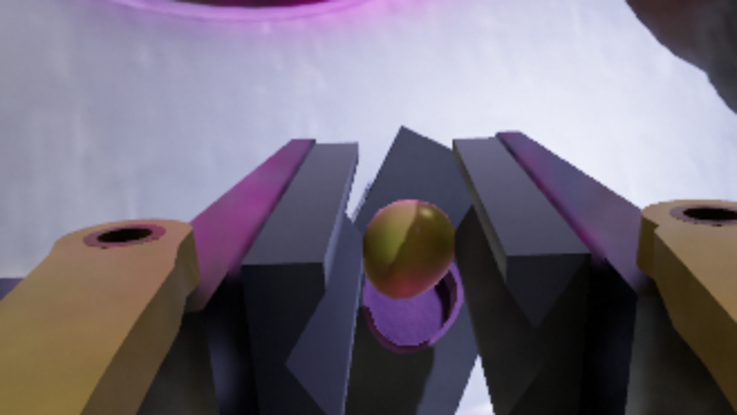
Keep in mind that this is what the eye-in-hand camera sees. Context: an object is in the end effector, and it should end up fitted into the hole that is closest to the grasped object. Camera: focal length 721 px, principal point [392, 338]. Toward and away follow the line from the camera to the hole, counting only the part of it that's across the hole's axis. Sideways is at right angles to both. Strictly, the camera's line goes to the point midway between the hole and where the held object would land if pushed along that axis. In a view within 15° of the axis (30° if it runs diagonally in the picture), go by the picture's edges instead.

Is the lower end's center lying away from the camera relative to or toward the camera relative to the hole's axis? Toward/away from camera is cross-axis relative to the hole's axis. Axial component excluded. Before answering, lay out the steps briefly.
Lower end at [406, 257], hole at [413, 298]
Gap along the axis ≈ 22.2 mm
Pushed straight in, it lands at [387, 298]
Its miss has a component of 11.4 px toward the camera
Scale that way ≈ 4.31 px/mm
Offset = 11.4 / 4.31 = 2.6 mm
Answer: toward
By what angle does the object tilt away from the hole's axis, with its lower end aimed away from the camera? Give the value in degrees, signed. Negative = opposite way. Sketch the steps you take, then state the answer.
If it were straight, the object would be seen about 25° from end-on
It's seen about 34° from end-on
Its tail end leans 34 - 25 = 9° away from the camera, so its lower end points toward the camera
Answer: -9
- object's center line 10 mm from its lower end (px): [416, 226]
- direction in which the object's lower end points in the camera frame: [-0.16, 0.43, 0.89]
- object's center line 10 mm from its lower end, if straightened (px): [417, 234]
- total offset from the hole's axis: 5.7 mm
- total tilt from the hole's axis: 9°
